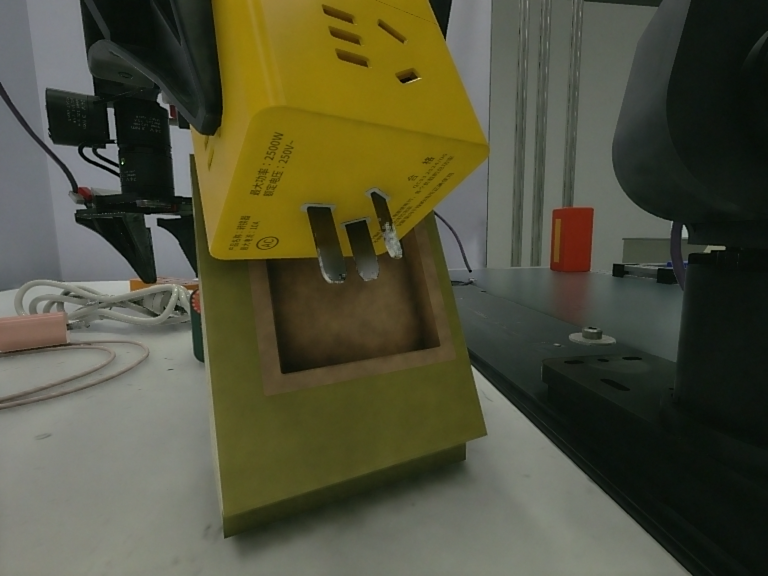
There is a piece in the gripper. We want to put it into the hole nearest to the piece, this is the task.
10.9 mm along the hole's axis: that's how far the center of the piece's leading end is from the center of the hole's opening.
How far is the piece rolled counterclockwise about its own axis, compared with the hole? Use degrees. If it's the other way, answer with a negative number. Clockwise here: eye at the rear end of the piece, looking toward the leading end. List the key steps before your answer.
Across its leading end, its midline runs from [200, 175] to [359, 188]
Matched to the hole, that would run from [199, 172] to [360, 190]
So it's rolled about 2° counterclockwise
=> 2
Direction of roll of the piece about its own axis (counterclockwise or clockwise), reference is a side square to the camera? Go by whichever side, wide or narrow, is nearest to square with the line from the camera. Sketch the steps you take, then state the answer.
Across its leading end, its midline runs from [200, 175] to [359, 188]
Square to the camera, that would run from [208, 137] to [359, 221]
So it's rolled about 32° counterclockwise
=> Counterclockwise
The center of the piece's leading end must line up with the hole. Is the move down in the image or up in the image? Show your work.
Leading end at [288, 182], hole at [353, 278]
Gap along the axis ≈ 10.9 mm
Pushed straight in, it lands at [283, 197]
Its miss has a component of 68.1 px up in the image
Scale that way ≈ 2.45 px/mm
Offset = 68.1 / 2.45 = 27.8 mm
=> Down
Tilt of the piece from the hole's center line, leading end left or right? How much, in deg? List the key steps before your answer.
Leading end at [288, 182]
50 mm back along its center line: [349, 62]
If it were straight, that would be at [329, 73]
The difference has a component of 21.2 px right
At about 4.2 px/mm, that's 21.2 / 4.2 = 5.0 mm
Its rear end leans asin(5.0 / 50) = 6° that way, so its leading end points left
=> Left, 6 deg
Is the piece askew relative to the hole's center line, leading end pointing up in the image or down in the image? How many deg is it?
Down, 7 deg
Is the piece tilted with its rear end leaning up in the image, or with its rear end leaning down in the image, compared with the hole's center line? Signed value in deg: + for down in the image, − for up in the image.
-7
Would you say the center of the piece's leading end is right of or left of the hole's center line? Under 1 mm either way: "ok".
Left
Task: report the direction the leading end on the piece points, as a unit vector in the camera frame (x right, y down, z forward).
[-0.49, 0.38, 0.78]
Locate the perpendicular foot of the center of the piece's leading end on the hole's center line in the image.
[364, 269]
